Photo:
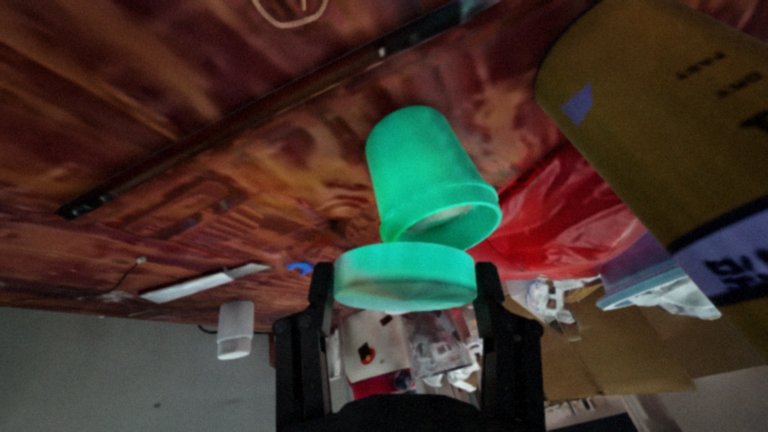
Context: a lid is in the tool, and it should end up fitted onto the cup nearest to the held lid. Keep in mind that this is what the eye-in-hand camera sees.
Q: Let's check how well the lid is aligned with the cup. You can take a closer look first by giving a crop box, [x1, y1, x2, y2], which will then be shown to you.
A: [170, 60, 530, 420]
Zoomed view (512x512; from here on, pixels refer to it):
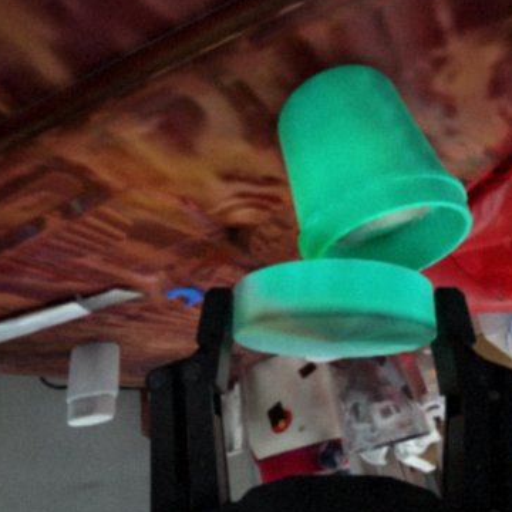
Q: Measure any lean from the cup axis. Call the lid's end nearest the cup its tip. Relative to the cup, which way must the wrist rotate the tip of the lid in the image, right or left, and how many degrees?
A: Left, 14.4 degrees
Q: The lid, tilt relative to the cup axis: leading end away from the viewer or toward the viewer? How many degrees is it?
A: 1.1 degrees toward
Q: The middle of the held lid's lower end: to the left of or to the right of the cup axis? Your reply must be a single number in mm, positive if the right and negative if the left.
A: -24.6
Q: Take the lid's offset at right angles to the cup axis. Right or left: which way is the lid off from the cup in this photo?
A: It's off to the left.
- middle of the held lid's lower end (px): [331, 295]
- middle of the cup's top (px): [391, 252]
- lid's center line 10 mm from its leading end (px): [332, 325]
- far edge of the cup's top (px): [395, 280]
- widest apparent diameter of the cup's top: 169 px
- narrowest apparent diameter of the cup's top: 69 px
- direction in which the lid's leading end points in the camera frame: [0.01, -0.88, 0.47]
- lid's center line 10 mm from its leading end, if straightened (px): [339, 323]
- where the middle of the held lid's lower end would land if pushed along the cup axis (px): [324, 268]
